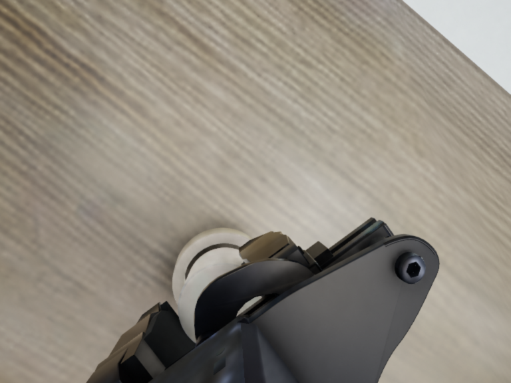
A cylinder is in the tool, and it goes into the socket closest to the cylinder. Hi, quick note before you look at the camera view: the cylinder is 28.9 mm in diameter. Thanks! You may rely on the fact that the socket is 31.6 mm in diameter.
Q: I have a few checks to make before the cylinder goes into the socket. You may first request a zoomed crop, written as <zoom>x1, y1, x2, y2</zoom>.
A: <zoom>160, 190, 330, 360</zoom>
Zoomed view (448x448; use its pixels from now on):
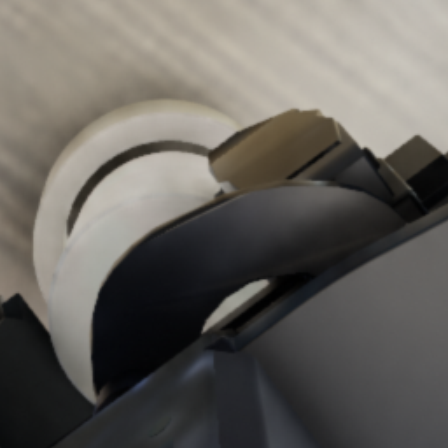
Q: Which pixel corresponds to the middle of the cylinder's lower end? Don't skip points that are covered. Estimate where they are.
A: (172, 250)
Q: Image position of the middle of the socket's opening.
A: (168, 244)
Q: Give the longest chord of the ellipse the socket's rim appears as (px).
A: 210
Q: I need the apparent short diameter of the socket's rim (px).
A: 203
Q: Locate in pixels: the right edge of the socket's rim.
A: (271, 241)
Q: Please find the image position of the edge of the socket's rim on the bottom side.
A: (168, 347)
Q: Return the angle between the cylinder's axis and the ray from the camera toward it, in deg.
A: 14
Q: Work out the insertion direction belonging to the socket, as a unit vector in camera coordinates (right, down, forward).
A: [-0.13, -0.05, 0.99]
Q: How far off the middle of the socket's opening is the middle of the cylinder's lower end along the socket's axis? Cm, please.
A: Hard to tell when looking along the axis: probably 0.70 to 2.70 cm. A side view would help.
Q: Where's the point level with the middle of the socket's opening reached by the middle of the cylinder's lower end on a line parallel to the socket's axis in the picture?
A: (168, 233)
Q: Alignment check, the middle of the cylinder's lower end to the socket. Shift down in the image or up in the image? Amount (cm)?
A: 0.17 cm down
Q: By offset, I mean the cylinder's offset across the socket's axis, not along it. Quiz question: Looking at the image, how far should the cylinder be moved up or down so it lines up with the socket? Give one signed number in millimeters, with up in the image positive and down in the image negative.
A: -1.7 mm
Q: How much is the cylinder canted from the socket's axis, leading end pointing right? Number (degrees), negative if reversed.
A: 4
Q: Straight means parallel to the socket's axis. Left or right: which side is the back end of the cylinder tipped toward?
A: Left
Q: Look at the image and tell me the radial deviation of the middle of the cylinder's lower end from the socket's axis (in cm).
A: 0.17
